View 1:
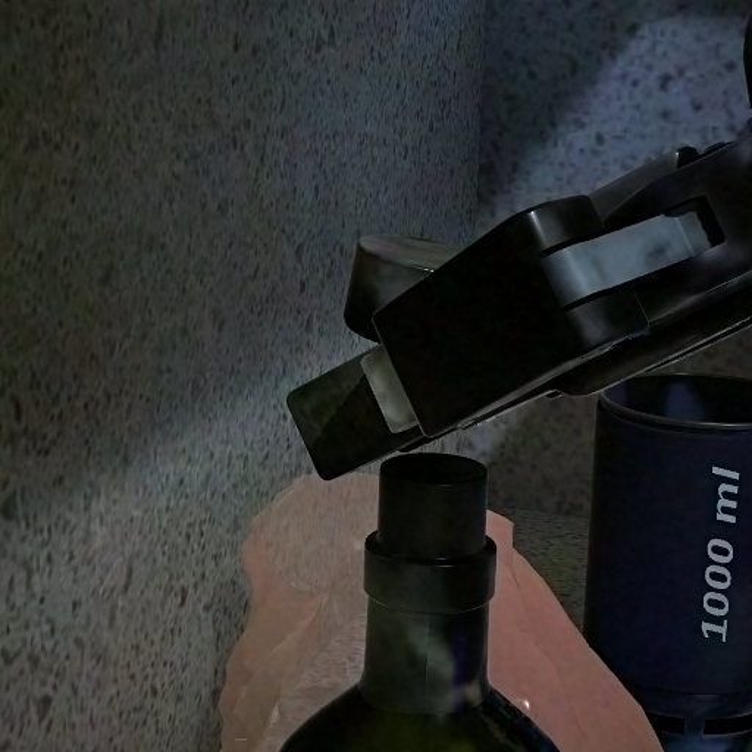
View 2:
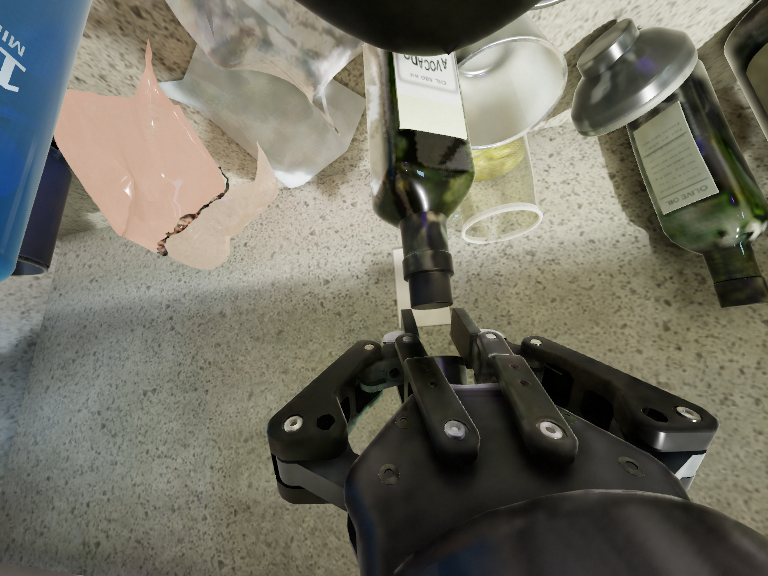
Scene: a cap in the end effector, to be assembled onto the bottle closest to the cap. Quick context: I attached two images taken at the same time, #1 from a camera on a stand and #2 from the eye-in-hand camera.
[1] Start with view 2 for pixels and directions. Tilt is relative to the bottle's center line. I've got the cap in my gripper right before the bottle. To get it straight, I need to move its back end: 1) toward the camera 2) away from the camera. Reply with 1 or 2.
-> 2

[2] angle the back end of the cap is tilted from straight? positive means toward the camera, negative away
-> +9.6°

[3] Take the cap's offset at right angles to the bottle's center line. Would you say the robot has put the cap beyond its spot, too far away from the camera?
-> Yes
